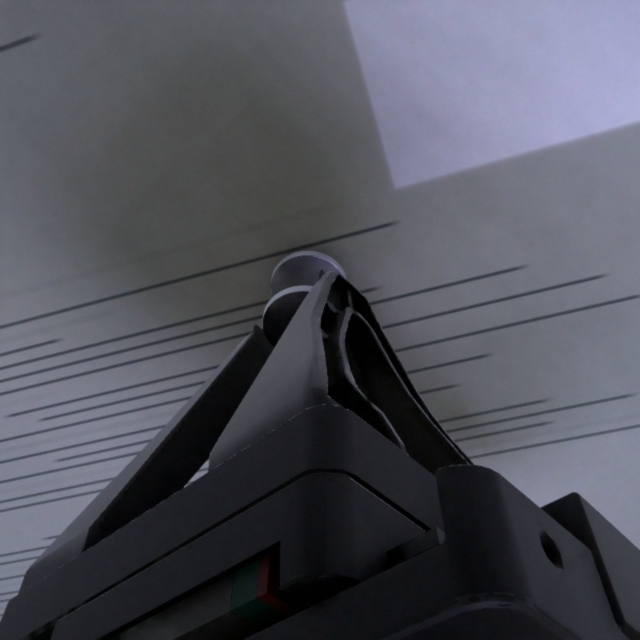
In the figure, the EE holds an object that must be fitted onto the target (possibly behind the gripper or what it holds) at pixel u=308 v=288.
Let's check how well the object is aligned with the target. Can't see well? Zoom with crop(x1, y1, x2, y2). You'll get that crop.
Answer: crop(210, 200, 390, 380)
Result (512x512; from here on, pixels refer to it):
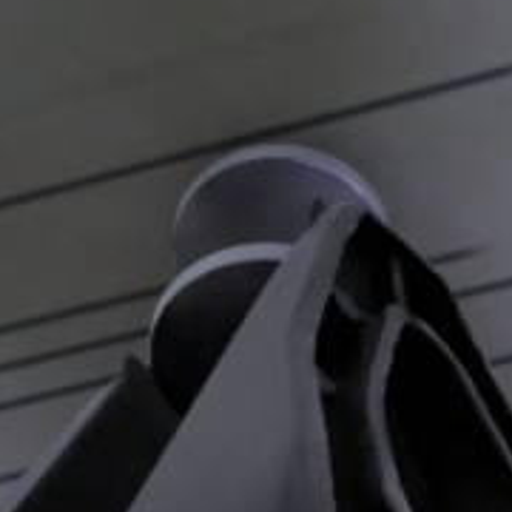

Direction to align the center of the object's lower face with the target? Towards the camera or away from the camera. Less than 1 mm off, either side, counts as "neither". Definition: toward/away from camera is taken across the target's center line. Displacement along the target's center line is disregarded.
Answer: away

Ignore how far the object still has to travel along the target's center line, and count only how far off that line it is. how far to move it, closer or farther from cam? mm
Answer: farther, 3.2 mm

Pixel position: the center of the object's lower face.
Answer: (271, 337)

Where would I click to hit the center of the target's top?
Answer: (280, 251)

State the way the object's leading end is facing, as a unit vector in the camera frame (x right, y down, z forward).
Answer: [0.03, -0.59, 0.81]

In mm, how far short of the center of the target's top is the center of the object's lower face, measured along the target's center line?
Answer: 18.2 mm

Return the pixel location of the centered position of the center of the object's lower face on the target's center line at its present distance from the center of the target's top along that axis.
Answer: (270, 367)

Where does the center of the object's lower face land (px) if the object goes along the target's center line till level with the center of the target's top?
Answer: (282, 221)
